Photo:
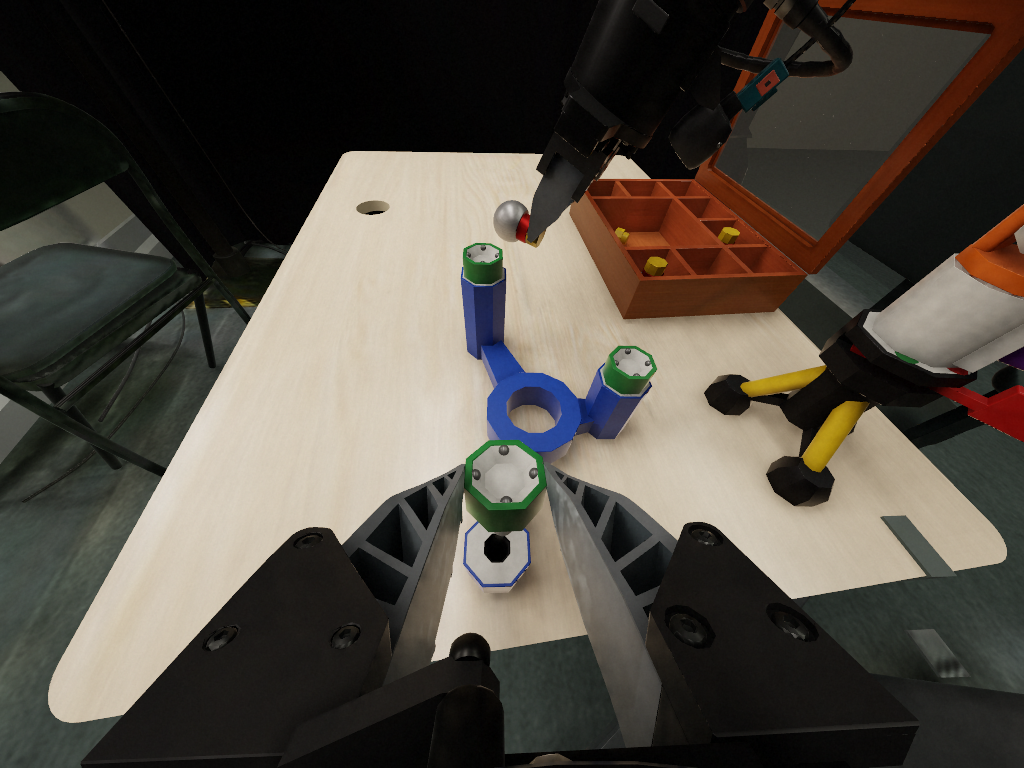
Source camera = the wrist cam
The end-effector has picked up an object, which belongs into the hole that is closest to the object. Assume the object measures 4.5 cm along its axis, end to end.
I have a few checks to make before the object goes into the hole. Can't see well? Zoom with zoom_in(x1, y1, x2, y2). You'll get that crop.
zoom_in(440, 460, 580, 600)
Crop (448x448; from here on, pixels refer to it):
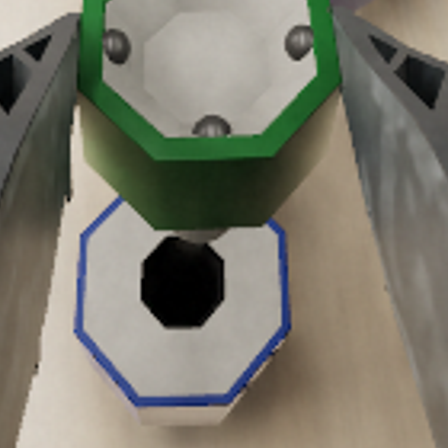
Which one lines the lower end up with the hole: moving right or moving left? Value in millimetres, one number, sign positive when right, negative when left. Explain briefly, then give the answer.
Lower end at (199, 210), hole at (183, 280)
Gap along the axis ≈ 32.7 mm
Pushed straight in, it lands at (194, 257)
Its miss has a component of 11.1 px right
Scale that way ≈ 5.84 px/mm
Offset = 11.1 / 5.84 = 1.9 mm
Answer: -1.9
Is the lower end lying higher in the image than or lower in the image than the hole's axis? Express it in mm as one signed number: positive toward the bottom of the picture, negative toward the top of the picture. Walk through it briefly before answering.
Lower end at (199, 210), hole at (183, 280)
Gap along the axis ≈ 32.7 mm
Pushed straight in, it lands at (194, 257)
Its miss has a component of 23.7 px toward the top of the picture
Scale that way ≈ 6.46 px/mm
Offset = 23.7 / 6.46 = 3.7 mm
Answer: -3.7
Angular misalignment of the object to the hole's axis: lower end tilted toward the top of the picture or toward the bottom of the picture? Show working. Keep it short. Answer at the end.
Lower end at (199, 210)
30 mm back along its center line: (205, 103)
If it were straight, that would be at (206, 151)
The difference has a component of 49.1 px toward the top of the picture
At about 8.18 px/mm, that's 49.1 / 8.18 = 6.0 mm
Its top leans asin(6.0 / 30) = 12° that way, so its lower end points toward the bottom of the picture
Answer: down
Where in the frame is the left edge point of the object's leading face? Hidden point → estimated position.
(163, 210)
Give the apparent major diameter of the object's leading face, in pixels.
72 px
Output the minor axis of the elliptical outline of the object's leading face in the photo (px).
71 px
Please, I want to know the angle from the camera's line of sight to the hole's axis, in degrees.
10 deg
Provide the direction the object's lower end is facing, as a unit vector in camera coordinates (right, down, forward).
[-0.04, 0.75, 0.66]
